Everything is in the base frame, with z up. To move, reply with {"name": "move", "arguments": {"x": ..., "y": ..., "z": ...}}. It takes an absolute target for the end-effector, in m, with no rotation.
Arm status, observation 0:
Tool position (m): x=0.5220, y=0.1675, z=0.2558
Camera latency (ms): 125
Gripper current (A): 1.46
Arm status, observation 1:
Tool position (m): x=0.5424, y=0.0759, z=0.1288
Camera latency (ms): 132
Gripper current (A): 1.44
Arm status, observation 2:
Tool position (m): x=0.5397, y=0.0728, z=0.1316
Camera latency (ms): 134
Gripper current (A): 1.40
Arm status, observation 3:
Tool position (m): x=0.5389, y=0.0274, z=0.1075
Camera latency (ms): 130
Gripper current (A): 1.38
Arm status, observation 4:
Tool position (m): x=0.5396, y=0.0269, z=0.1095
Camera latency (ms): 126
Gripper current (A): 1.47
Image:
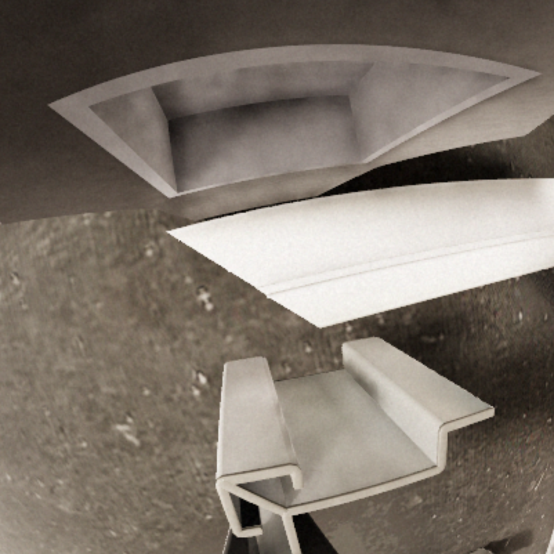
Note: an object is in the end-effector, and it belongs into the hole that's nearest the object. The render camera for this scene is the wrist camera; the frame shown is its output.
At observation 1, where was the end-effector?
x=0.5424, y=0.0759, z=0.1288
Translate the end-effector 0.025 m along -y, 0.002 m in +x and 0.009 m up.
{"name": "move", "arguments": {"x": 0.5416, "y": 0.0019, "z": 0.1185}}
